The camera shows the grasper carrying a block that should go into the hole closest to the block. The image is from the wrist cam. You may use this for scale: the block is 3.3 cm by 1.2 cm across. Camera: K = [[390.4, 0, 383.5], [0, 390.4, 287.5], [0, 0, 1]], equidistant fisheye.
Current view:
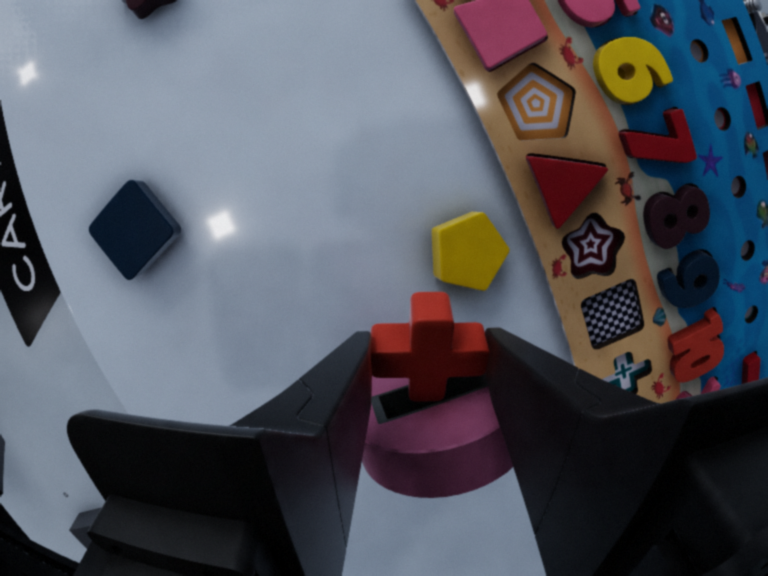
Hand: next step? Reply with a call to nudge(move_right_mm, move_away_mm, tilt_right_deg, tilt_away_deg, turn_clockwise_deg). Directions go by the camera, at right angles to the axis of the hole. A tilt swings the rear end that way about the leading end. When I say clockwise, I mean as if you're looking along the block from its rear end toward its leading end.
nudge(3.0, 3.4, -12, 21, -15)

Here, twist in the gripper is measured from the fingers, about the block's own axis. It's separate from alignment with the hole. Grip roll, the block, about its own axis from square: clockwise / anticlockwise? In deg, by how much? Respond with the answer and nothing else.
Clockwise, 1 degree

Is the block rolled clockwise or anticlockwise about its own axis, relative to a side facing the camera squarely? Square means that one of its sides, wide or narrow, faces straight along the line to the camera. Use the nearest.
Anticlockwise
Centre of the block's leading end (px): [425, 387]
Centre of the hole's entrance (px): [435, 389]
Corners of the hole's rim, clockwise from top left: [378, 396], [476, 362], [495, 381], [387, 419]
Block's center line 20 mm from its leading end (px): [429, 341]
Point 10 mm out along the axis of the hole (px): [429, 363]
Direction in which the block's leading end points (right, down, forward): [0.02, 0.81, 0.59]
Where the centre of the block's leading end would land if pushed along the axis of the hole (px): [427, 397]
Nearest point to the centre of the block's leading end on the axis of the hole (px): [433, 379]
